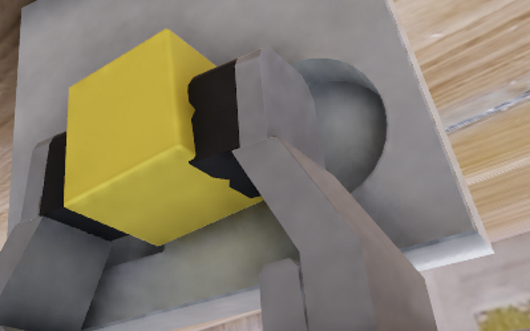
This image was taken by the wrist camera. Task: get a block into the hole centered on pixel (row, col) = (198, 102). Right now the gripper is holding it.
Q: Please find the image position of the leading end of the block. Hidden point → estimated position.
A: [202, 164]
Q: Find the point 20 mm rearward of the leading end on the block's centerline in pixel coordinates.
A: [134, 124]
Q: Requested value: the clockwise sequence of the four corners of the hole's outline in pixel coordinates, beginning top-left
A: [52, 155], [153, 116], [164, 251], [49, 285]
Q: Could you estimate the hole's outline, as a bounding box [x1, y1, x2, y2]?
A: [49, 116, 164, 285]
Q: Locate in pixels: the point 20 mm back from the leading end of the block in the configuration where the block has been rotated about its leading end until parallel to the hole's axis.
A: [145, 131]
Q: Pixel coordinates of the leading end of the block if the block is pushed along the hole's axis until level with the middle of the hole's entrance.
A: [208, 168]
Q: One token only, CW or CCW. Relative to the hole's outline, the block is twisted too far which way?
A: CCW
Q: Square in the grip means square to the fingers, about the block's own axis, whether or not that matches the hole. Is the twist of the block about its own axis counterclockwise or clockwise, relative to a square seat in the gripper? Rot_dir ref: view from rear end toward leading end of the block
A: counterclockwise
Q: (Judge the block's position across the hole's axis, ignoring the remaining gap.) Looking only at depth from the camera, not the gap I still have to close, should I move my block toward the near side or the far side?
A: Toward the far side.
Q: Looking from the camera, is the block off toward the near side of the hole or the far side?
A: Near side
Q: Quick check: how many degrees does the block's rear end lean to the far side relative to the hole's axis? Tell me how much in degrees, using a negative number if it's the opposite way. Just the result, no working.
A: 9
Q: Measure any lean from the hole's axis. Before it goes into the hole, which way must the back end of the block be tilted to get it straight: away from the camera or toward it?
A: The back end must be tilted 9° toward the camera.
